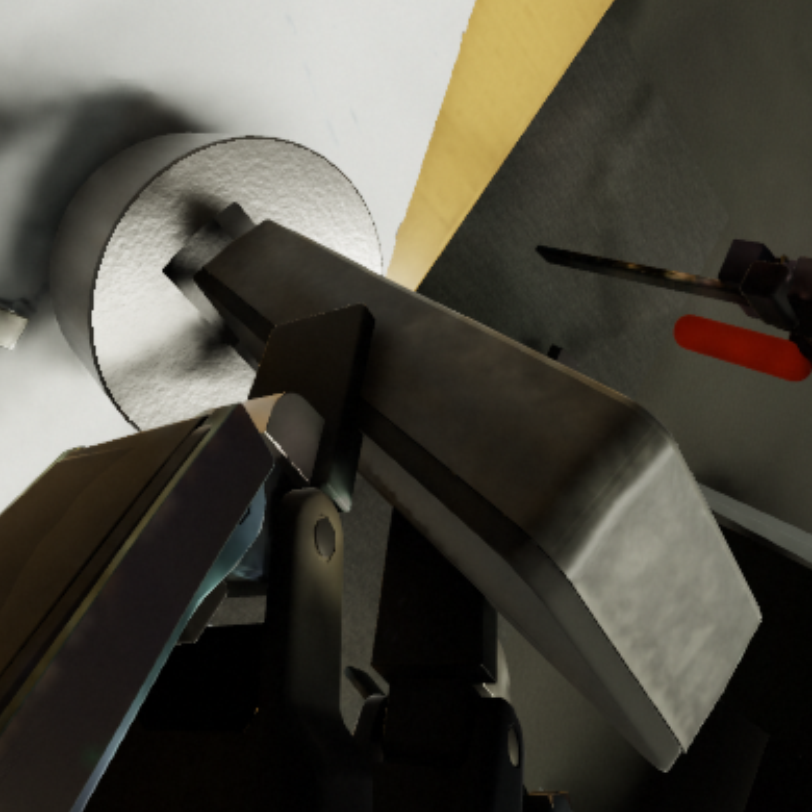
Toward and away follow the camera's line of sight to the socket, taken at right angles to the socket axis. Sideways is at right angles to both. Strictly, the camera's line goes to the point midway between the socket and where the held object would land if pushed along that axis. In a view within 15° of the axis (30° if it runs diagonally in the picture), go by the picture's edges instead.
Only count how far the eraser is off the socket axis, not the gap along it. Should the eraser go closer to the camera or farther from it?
Closer

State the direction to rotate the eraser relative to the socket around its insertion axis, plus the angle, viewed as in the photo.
counterclockwise, 4°

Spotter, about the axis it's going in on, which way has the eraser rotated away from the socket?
Clockwise

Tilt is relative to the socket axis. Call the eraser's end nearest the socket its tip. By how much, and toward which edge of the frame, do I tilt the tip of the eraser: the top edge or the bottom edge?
5° toward the bottom edge
